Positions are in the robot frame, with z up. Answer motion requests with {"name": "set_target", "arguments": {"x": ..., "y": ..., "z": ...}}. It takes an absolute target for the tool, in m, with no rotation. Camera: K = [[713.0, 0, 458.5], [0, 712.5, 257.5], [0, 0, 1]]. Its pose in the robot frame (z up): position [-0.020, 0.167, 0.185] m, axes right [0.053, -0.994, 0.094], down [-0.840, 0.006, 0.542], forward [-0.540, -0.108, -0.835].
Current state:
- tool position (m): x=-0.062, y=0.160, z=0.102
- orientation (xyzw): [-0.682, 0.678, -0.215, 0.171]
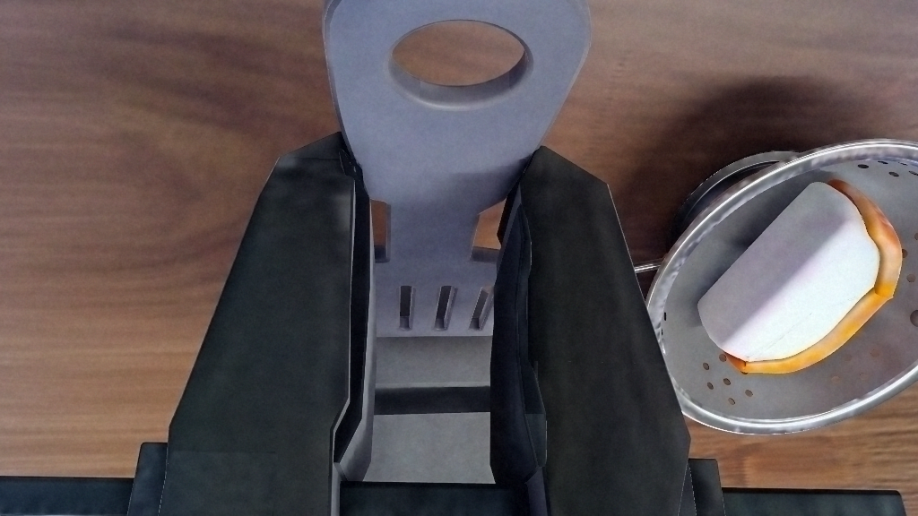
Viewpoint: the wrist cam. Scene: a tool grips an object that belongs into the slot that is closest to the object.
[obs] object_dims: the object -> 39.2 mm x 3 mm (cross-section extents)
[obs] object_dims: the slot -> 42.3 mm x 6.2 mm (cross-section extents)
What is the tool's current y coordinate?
0.160
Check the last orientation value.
[-0.682, 0.678, -0.215, 0.171]
